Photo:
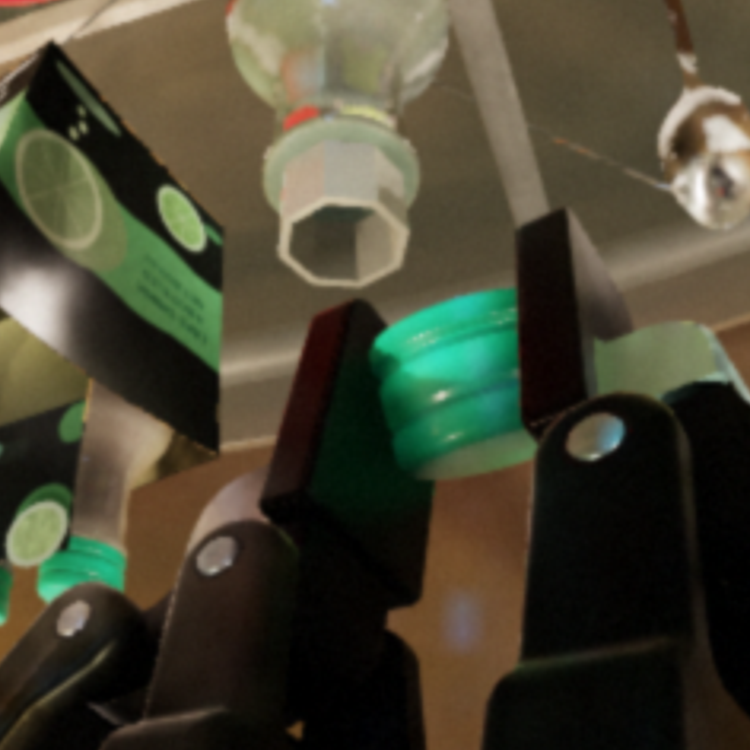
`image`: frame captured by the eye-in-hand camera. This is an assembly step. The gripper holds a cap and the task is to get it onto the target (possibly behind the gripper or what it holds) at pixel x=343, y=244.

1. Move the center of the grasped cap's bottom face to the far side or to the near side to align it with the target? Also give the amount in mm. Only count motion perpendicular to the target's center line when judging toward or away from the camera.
5.6 mm to the far side
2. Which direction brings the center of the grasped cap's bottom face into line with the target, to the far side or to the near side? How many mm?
5.6 mm to the far side
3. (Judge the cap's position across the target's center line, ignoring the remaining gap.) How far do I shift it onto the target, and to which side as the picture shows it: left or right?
15.5 mm to the left
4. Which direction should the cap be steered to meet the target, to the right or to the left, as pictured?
It should be steered to the left.
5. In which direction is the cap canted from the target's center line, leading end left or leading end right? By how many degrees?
8° left
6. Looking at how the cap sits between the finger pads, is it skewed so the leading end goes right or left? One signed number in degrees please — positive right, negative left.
-1
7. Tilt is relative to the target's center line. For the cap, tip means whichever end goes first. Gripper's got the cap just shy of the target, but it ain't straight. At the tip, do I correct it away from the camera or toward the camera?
Away
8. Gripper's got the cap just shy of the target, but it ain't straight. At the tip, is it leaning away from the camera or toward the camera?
Toward
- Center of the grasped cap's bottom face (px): [466, 331]
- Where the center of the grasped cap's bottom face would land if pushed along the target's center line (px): [444, 208]
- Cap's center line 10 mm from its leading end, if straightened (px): [477, 394]
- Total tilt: 19°
